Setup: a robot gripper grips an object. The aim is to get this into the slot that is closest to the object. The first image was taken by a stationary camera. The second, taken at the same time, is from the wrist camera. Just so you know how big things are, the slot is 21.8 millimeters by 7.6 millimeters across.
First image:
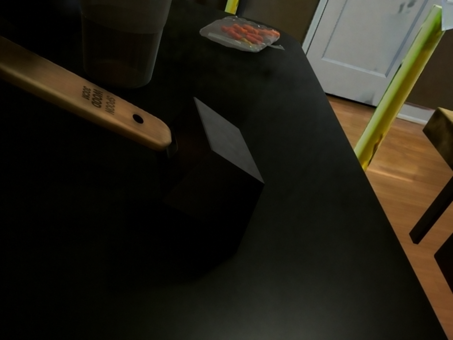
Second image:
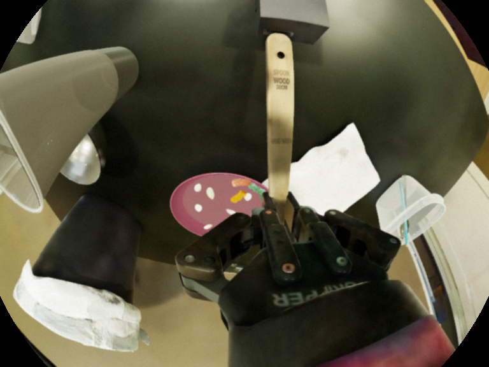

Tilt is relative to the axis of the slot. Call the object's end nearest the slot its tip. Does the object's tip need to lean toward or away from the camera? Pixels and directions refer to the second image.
It needs to lean away from the camera.
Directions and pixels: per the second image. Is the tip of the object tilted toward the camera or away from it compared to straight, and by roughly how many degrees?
Toward the camera, 4°
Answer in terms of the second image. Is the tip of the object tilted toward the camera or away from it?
toward
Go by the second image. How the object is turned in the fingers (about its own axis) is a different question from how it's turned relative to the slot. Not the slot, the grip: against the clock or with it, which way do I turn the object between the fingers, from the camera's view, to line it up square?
against
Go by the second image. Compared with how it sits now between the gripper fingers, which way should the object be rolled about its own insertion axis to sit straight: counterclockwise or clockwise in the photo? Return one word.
counterclockwise
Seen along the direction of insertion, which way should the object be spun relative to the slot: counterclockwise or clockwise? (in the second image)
It should be spun counterclockwise.
